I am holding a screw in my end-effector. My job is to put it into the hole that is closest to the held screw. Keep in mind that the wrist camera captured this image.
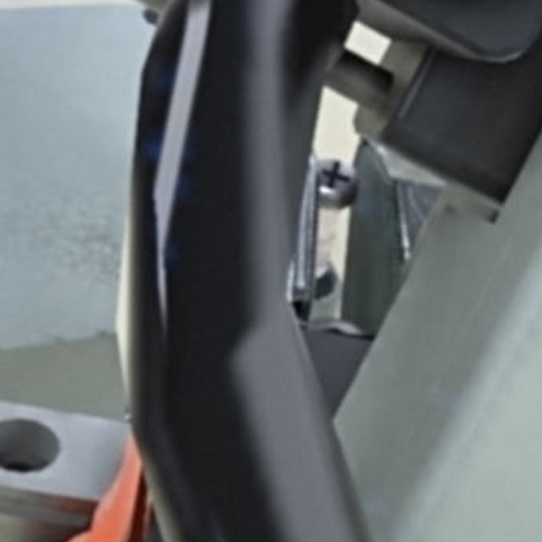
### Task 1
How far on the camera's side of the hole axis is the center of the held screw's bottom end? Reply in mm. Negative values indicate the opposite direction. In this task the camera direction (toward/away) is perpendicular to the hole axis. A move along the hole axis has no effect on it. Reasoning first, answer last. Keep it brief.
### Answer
Lower end at [311, 267], hole at [307, 279]
Gap along the axis ≈ 2.6 mm
Pushed straight in, it lands at [308, 281]
Its miss has a component of 1.9 px toward the camera
Scale that way ≈ 4.64 px/mm
Offset = 1.9 / 4.64 = 0.4 mm
=> +0.4
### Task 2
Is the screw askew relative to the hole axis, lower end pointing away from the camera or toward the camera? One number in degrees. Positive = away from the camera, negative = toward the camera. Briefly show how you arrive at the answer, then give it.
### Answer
If it were straight, the screw would be seen about 50° from end-on
It's seen about 30° from end-on
Its top leans 50 - 30 = 20° toward the camera, so its lower end points away from the camera
=> +20
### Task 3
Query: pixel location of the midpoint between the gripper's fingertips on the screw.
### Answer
[331, 144]
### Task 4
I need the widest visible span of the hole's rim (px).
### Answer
59
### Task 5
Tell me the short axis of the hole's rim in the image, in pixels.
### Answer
38
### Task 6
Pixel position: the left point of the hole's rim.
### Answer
[278, 272]
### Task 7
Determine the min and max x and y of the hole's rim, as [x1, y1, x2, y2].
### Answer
[278, 259, 335, 299]
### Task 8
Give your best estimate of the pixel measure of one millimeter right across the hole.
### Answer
7.1
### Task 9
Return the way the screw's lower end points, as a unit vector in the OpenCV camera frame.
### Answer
[-0.15, 0.48, 0.87]
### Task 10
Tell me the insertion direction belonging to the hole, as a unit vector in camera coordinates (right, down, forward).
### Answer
[-0.19, 0.74, 0.64]
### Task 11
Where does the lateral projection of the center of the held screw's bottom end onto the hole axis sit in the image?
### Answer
[310, 265]
